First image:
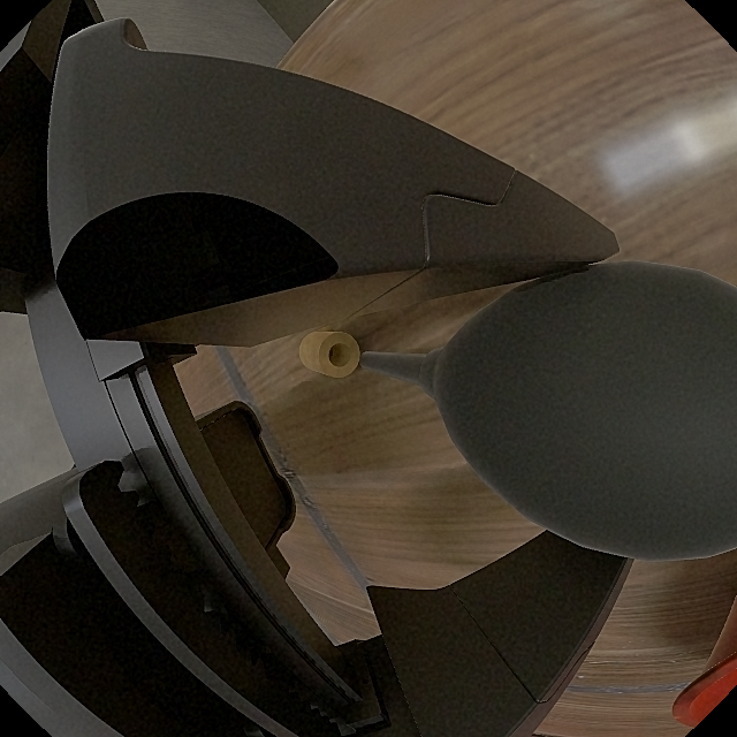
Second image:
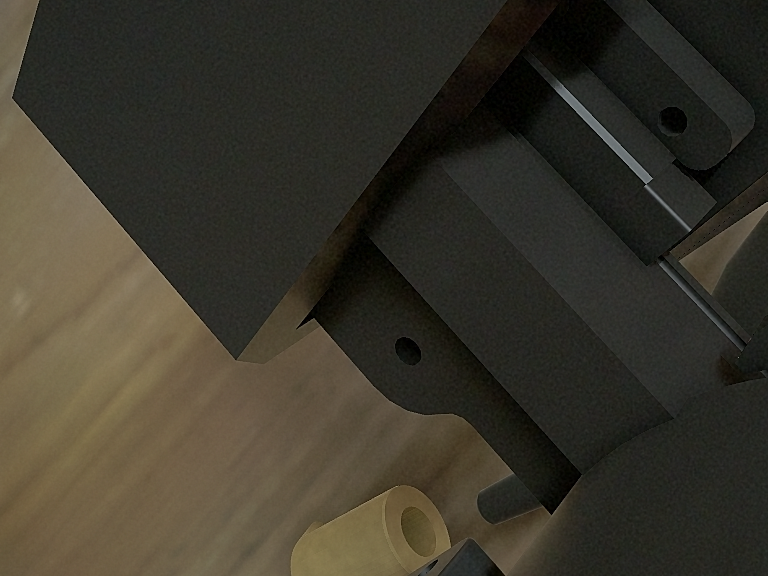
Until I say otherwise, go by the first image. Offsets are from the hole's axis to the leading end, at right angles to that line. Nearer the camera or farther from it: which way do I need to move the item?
Nearer the camera.

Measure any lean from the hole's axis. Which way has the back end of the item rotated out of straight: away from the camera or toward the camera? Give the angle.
Away from the camera, 4°
